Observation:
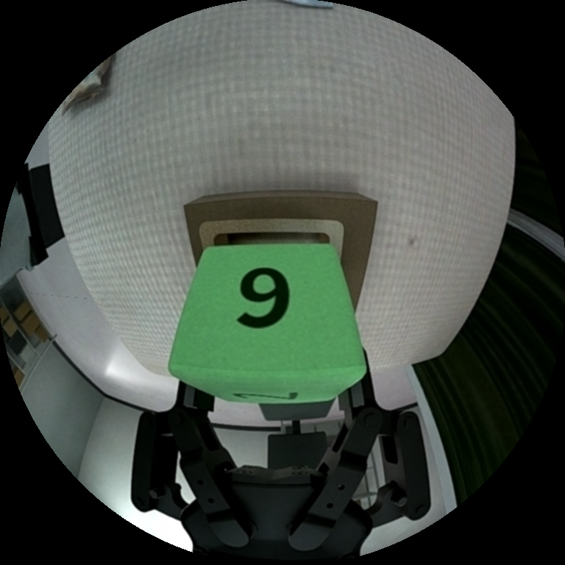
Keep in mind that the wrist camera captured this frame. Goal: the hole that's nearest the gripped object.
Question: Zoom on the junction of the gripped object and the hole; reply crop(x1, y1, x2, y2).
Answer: crop(130, 150, 410, 430)
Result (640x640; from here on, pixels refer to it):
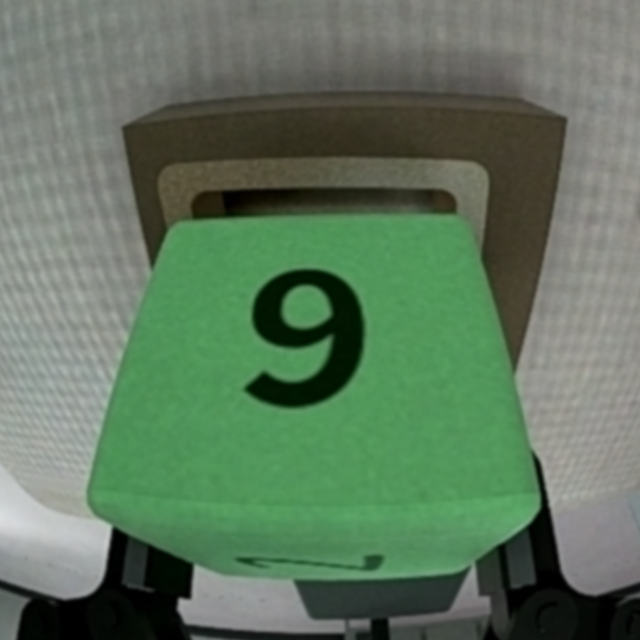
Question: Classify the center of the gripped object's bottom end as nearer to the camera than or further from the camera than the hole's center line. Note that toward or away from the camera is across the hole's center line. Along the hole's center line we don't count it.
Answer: nearer
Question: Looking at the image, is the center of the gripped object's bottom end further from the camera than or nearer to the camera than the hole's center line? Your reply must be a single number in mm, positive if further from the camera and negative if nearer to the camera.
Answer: -5
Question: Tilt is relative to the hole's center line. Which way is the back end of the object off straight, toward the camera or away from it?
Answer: Away from the camera, by 16°.
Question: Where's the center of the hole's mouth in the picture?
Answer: [328, 299]
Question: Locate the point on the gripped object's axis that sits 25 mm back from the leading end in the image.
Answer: [326, 381]
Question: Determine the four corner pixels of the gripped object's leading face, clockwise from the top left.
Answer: [171, 218], [471, 206], [437, 367], [233, 373]
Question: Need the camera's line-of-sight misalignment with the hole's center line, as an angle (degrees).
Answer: 33
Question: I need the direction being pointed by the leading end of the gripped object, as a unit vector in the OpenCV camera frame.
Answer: [-0.02, -0.76, 0.65]
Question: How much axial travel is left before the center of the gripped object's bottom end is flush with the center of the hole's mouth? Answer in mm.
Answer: 12 mm
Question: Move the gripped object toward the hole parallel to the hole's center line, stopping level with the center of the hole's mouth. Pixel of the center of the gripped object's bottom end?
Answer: [328, 285]
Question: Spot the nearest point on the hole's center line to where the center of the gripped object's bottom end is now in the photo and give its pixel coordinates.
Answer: [328, 322]
